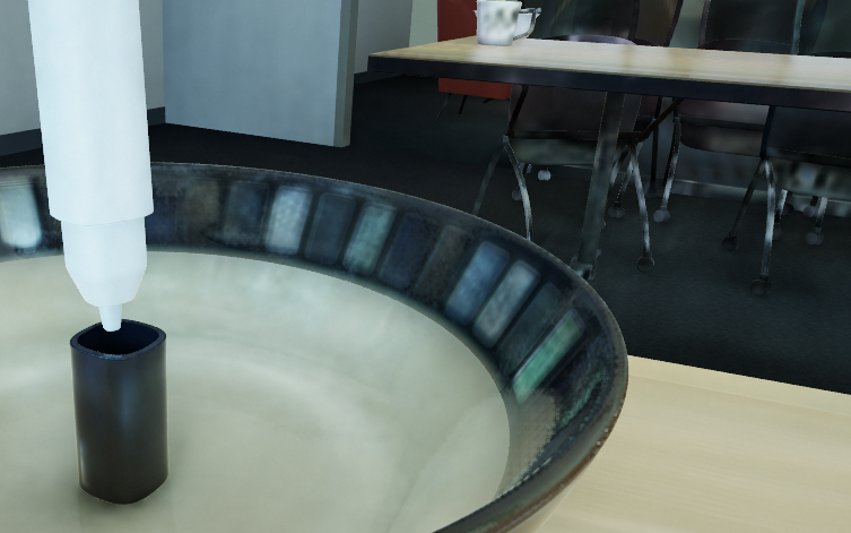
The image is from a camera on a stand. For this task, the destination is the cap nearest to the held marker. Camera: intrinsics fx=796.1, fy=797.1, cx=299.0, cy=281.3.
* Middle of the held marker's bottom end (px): [112, 330]
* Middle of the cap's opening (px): [118, 337]
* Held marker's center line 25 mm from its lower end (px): [102, 212]
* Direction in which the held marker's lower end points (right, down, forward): [0.00, 0.94, 0.33]
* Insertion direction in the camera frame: [-0.04, 0.94, 0.35]
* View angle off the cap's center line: 66°
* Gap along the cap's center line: 2.4 mm
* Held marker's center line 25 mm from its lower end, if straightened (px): [107, 213]
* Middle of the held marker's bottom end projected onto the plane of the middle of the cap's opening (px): [112, 341]
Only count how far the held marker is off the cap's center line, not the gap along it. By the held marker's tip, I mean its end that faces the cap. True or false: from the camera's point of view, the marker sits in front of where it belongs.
True
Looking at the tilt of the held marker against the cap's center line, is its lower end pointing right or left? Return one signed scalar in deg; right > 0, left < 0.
+2
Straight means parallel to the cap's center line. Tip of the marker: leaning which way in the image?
Right
